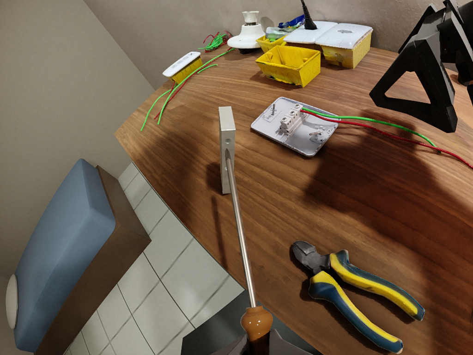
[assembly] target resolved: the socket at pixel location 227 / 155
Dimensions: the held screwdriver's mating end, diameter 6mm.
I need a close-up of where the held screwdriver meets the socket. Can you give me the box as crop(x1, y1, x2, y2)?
crop(170, 100, 270, 200)
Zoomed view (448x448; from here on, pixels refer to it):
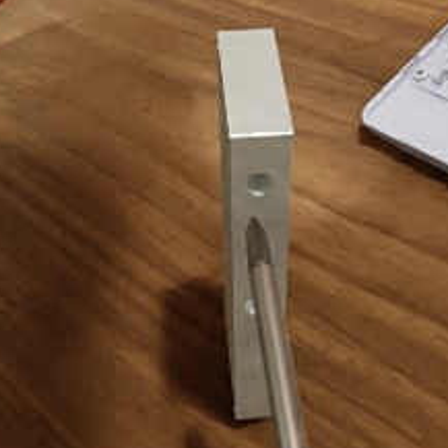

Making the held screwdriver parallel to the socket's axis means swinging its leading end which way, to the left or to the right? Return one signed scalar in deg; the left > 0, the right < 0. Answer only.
-1

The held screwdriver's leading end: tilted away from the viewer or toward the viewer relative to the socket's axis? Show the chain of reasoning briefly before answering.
Leading end at [252, 217]
50 mm back along its center line: [287, 421]
If it were straight, that would be at [278, 405]
The difference has a component of 19.1 px away from the viewer
At about 2.92 px/mm, that's 19.1 / 2.92 = 6.5 mm
Its back end leans asin(6.5 / 50) = 7° that way, so its leading end points toward the viewer
Answer: Toward

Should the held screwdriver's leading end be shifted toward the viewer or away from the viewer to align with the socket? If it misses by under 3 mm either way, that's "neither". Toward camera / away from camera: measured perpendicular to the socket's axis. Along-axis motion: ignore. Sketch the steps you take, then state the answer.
Leading end at [252, 217], socket at [258, 249]
Gap along the axis ≈ 9.0 mm
Pushed straight in, it lands at [249, 190]
Its miss has a component of 59.4 px toward the viewer
Scale that way ≈ 3.03 px/mm
Offset = 59.4 / 3.03 = 19.6 mm
Answer: Away

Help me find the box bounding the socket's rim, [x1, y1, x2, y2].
[244, 238, 273, 258]

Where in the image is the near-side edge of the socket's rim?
[257, 239]

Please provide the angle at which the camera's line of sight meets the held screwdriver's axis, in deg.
52°

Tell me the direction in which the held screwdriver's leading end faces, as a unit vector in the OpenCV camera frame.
[-0.16, -0.85, 0.50]
